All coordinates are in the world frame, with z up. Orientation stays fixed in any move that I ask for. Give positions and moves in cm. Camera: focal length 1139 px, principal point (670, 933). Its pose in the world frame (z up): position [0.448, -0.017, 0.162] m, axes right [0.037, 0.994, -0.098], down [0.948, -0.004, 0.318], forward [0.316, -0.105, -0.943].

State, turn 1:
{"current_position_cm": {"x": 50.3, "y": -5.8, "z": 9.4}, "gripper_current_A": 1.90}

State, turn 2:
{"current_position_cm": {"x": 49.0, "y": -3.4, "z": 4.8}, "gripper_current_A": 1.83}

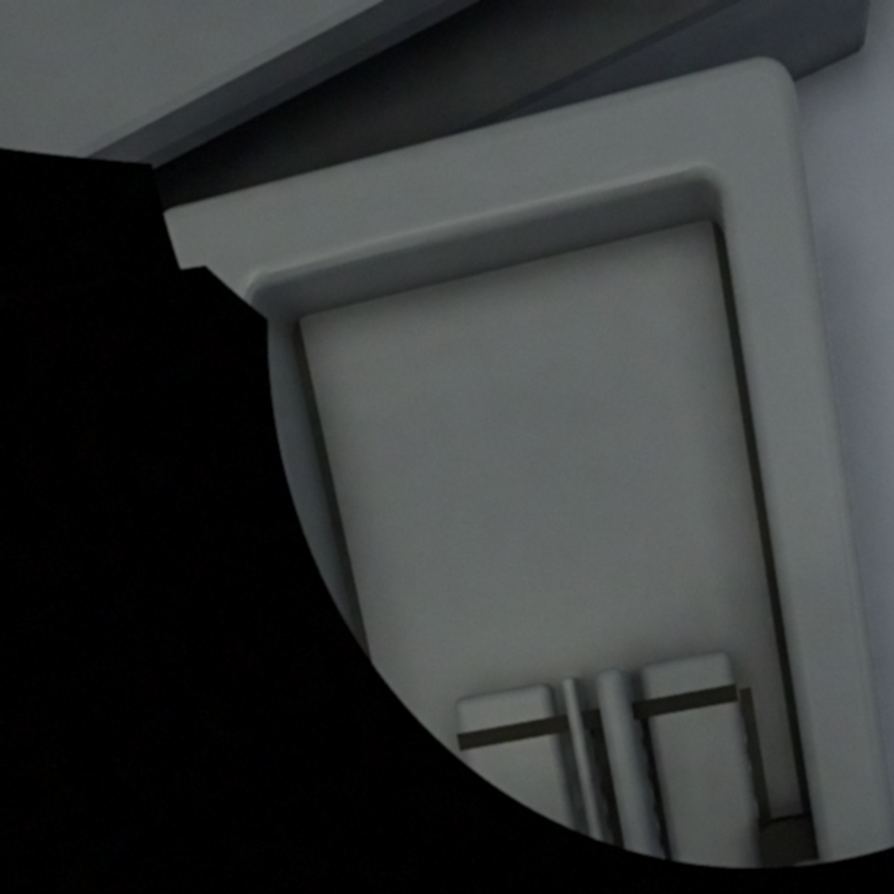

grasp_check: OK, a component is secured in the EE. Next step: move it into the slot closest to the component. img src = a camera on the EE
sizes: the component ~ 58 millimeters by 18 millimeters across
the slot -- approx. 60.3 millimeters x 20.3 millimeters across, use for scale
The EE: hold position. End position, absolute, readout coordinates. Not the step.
{"x": 49.0, "y": -3.4, "z": 4.8}
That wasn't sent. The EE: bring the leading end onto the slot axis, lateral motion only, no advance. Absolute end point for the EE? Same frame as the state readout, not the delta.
{"x": 49.1, "y": -3.8, "z": 4.6}
